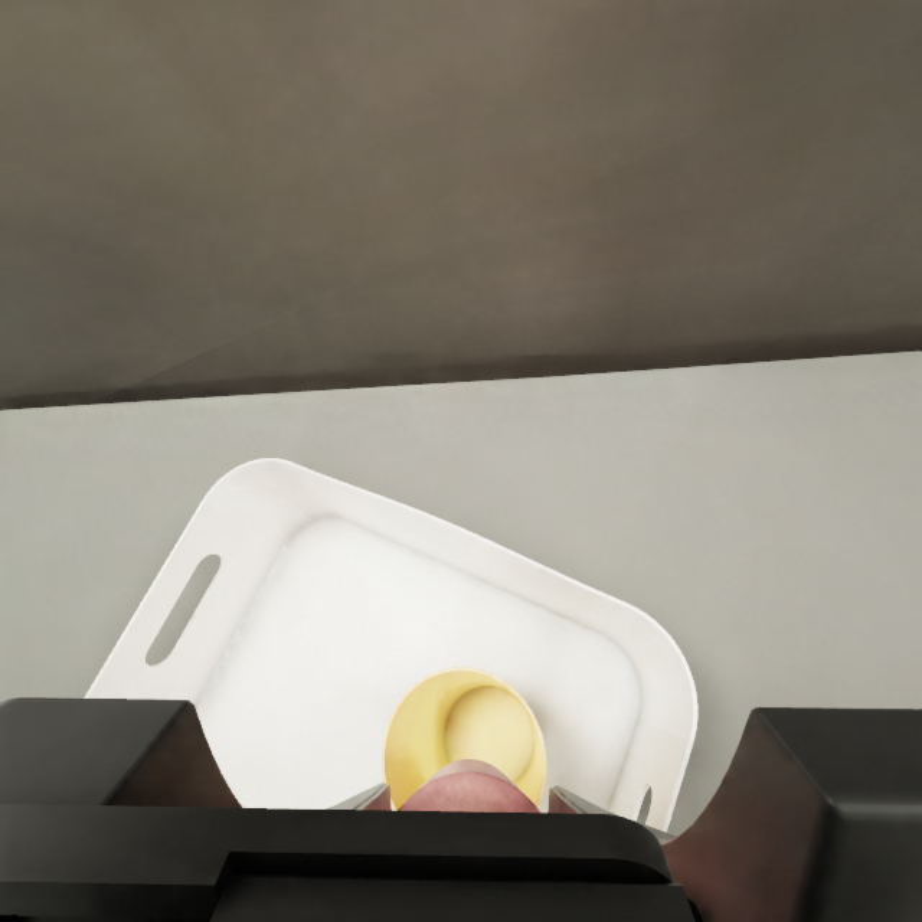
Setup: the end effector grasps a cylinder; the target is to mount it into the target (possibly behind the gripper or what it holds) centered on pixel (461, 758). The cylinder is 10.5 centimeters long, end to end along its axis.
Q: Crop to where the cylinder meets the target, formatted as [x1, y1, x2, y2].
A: [250, 472, 700, 922]
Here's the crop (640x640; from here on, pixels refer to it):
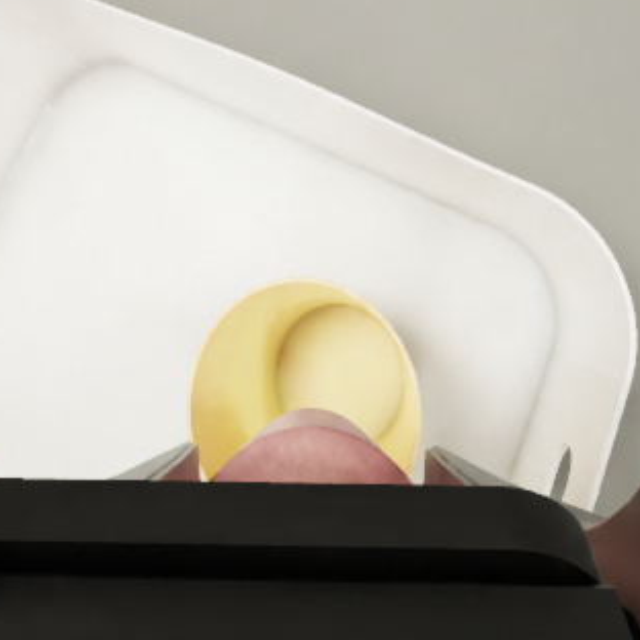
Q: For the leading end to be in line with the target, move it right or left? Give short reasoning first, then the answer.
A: Leading end at [311, 498], target at [299, 406]
Gap along the axis ≈ 18.5 mm
Pushed straight in, it lands at [323, 480]
Its miss has a component of 23.9 px right
Scale that way ≈ 3.15 px/mm
Offset = 23.9 / 3.15 = 7.6 mm
Final answer: Left
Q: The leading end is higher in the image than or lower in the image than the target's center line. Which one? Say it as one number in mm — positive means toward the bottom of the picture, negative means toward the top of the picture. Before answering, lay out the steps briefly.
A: Leading end at [311, 498], target at [299, 406]
Gap along the axis ≈ 18.5 mm
Pushed straight in, it lands at [323, 480]
Its miss has a component of 72.3 px toward the bottom of the picture
Scale that way ≈ 3.73 px/mm
Offset = 72.3 / 3.73 = 19.4 mm
Final answer: 19.4
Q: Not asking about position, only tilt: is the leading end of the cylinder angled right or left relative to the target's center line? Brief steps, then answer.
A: Leading end at [311, 498]
10 mm back along its center line: [311, 503]
If it were straight, that would be at [304, 508]
The difference has a component of 7.2 px right
At about 3.63 px/mm, that's 7.2 / 3.63 = 2.0 mm
Its rear end leans asin(2.0 / 10) = 12° that way, so its leading end points left
Final answer: Left
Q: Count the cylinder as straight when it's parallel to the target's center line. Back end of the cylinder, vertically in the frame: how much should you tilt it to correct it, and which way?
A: 8°, down
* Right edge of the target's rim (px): [416, 411]
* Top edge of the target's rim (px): [299, 282]
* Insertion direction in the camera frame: [0.22, 0.35, 0.91]
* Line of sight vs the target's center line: 15°
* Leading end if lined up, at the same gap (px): [286, 418]
